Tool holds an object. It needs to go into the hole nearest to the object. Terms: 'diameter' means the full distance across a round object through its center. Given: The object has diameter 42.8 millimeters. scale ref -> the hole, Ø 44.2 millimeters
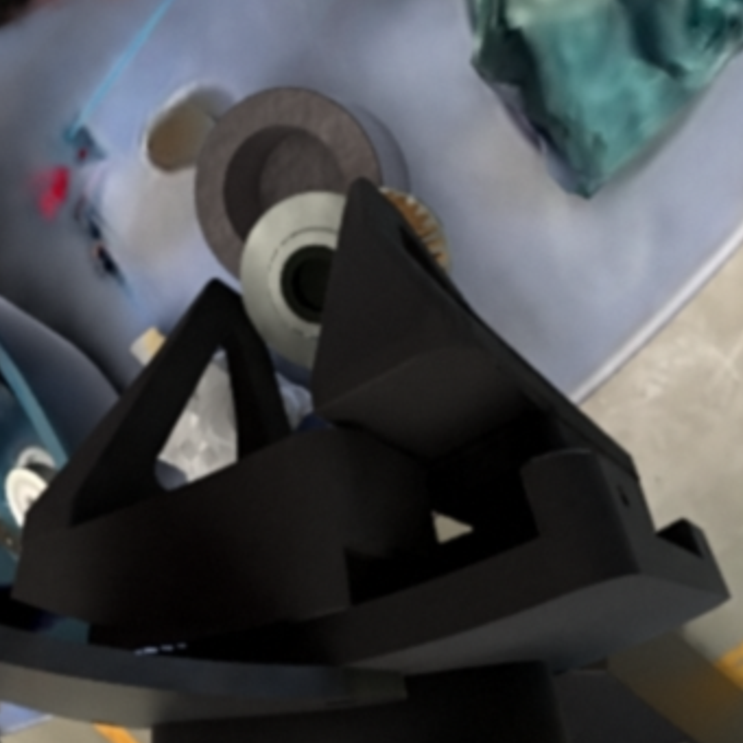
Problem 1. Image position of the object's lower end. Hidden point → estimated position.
[382, 258]
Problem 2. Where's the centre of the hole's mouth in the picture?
[281, 192]
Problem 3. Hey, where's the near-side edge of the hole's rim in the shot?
[343, 179]
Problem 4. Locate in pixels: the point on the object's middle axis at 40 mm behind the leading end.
[332, 278]
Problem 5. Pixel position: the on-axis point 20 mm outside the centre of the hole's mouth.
[250, 194]
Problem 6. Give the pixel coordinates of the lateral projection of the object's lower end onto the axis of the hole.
[277, 192]
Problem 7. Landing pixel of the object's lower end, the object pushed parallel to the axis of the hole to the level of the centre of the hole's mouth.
[384, 257]
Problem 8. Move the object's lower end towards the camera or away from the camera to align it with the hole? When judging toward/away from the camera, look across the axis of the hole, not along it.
away
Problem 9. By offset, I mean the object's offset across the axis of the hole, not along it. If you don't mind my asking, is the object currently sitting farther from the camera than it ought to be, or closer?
closer
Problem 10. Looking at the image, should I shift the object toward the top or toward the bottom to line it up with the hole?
Shift it toward the top of the image.
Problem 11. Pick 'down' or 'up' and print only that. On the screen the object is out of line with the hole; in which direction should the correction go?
up
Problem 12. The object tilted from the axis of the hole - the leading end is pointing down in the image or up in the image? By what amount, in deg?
0°
